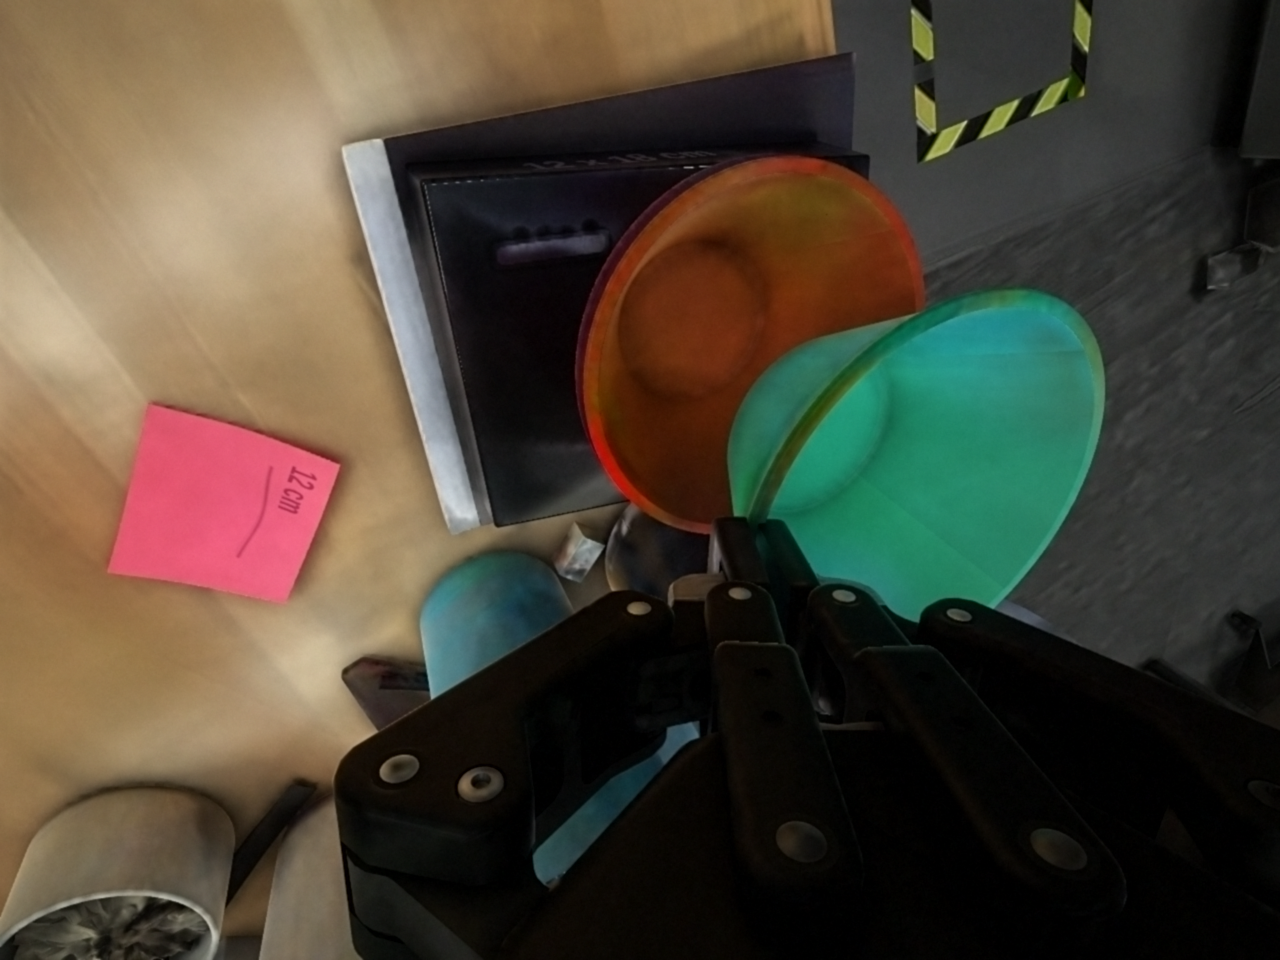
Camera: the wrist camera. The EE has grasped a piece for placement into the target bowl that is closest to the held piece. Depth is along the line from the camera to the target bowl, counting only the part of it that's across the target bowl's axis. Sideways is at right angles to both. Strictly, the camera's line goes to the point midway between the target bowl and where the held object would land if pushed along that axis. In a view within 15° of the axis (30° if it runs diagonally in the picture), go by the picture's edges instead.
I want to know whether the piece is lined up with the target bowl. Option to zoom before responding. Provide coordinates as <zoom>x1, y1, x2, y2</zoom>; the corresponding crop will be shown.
<zoom>490, 0, 1280, 790</zoom>
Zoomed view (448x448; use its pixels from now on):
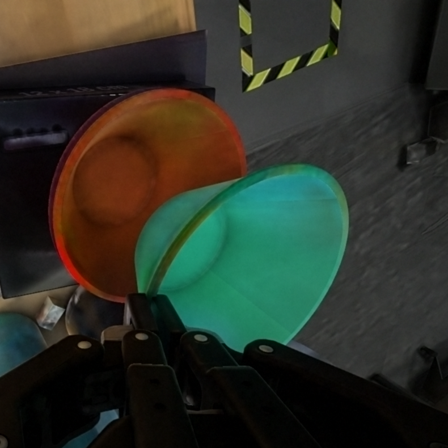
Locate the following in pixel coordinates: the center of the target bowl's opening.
x=158, y=208
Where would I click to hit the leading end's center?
x=180, y=242
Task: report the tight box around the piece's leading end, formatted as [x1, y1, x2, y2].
[133, 189, 224, 289]
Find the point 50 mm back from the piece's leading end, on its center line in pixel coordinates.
x=242, y=284
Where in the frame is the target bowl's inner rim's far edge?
x=218, y=247
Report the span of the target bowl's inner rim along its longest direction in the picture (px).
210 px
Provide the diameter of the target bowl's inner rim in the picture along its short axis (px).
164 px
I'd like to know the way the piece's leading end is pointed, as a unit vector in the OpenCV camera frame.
[-0.41, -0.47, 0.78]
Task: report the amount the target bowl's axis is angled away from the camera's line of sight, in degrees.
37°
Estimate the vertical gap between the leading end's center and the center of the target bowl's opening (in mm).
4 mm
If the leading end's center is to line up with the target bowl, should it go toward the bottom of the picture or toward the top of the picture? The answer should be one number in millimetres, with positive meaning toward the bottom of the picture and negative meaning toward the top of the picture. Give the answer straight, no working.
-9
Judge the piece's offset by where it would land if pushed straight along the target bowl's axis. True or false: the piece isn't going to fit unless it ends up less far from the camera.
True
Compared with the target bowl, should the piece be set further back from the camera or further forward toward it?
Further forward
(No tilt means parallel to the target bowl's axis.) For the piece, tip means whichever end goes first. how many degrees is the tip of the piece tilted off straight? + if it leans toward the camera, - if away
+4°
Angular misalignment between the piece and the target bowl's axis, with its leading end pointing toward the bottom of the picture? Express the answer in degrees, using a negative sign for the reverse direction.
-1
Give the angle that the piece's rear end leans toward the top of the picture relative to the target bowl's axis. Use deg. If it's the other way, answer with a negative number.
-1
